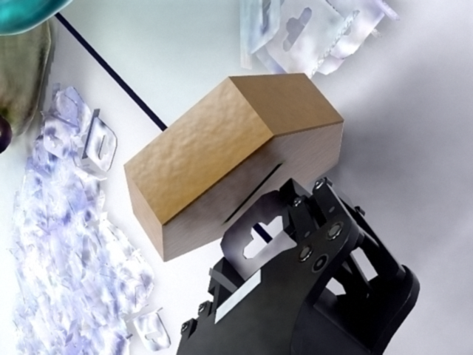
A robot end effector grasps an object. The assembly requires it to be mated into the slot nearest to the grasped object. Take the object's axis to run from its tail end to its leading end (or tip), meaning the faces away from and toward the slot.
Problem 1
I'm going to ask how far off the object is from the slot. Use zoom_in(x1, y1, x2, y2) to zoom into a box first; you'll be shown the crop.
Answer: zoom_in(130, 120, 300, 290)
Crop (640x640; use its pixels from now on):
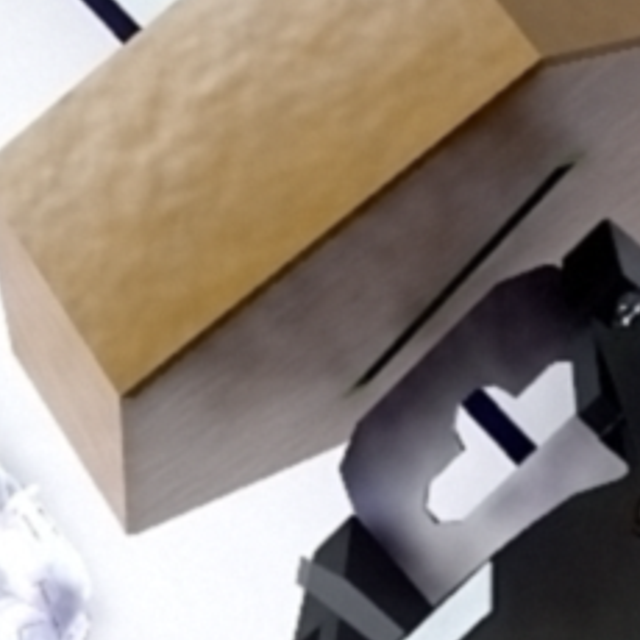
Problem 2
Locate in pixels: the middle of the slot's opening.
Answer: (456, 282)
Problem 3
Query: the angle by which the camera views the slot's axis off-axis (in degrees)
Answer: 76
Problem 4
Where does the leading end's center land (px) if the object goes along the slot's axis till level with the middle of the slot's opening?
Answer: (413, 333)
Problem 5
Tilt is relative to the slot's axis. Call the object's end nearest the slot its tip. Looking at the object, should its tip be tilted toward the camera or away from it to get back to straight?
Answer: away
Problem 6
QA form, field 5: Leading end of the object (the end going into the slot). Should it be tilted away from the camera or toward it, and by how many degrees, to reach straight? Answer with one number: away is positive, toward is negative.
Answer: 3°
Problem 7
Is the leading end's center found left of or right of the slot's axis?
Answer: left
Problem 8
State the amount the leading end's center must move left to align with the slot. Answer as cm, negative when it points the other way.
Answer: -0.7
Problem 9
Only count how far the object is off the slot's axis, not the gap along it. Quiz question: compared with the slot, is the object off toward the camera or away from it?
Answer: Away from it
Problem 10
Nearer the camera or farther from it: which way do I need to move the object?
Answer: Nearer the camera.
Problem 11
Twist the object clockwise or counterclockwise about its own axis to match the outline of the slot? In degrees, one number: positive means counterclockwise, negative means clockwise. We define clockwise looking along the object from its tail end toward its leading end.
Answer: 20
